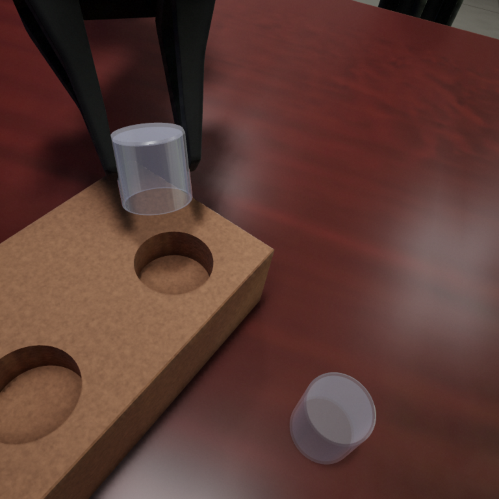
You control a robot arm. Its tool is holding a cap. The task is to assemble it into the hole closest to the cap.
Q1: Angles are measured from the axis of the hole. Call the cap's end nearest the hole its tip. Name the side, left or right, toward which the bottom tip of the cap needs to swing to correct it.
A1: left
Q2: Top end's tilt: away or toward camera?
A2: away
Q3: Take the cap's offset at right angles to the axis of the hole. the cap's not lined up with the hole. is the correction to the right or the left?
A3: to the right
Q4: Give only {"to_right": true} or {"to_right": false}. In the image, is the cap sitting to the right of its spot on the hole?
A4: {"to_right": false}
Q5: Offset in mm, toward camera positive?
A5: -17.2 mm
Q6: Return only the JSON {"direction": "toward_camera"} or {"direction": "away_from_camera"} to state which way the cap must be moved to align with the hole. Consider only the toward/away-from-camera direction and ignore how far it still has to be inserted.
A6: {"direction": "toward_camera"}
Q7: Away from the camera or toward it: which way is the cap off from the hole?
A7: away
